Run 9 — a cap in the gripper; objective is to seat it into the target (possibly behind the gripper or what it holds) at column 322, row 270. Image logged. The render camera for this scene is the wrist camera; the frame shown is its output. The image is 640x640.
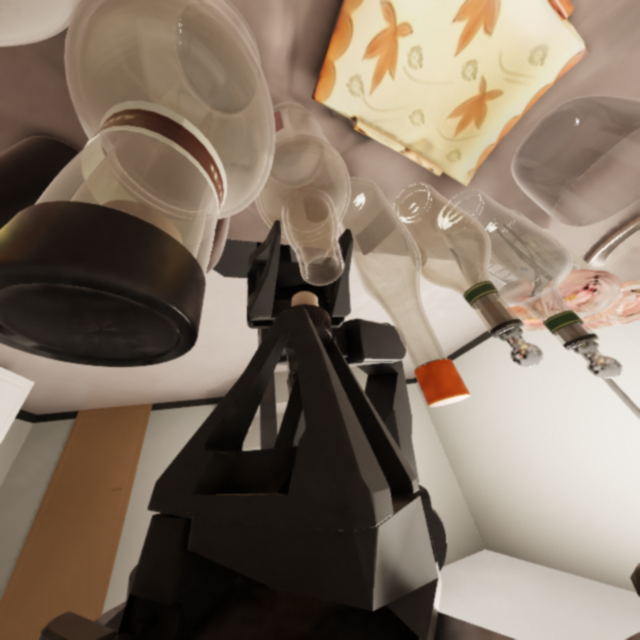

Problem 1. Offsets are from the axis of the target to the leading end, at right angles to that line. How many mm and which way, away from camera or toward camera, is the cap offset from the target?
5.6 mm toward the camera.
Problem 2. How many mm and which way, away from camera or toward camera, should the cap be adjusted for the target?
5.6 mm away from the camera.
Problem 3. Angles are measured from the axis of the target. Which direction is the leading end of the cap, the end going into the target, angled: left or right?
right
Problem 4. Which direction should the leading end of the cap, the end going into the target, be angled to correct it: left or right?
left
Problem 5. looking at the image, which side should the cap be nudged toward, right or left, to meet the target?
right
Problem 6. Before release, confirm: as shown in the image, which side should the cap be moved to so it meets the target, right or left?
Right
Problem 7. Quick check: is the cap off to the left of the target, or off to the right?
It's off to the left.
